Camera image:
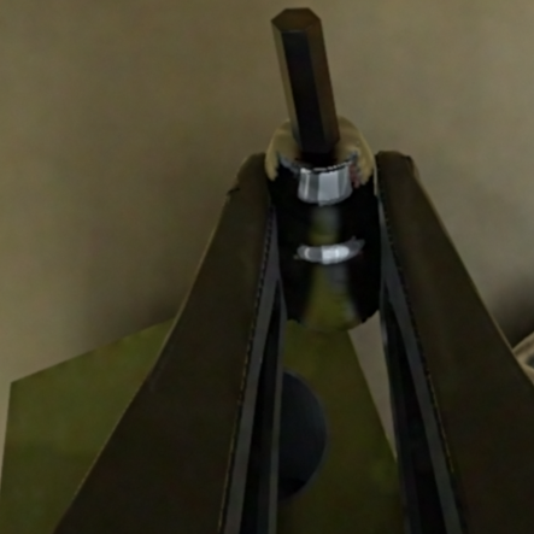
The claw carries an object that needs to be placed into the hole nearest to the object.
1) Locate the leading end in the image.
(328, 281)
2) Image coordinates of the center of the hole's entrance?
(264, 428)
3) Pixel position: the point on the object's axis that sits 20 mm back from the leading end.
(316, 171)
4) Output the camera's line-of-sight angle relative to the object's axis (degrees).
36
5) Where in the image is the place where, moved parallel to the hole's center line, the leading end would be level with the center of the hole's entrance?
(340, 366)
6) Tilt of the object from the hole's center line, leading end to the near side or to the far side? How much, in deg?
1° to the near side
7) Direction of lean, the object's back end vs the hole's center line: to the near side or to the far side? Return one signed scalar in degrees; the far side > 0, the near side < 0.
1
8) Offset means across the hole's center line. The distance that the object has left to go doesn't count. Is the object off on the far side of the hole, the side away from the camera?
Yes
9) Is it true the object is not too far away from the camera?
No
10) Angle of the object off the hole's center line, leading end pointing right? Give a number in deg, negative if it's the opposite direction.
-1
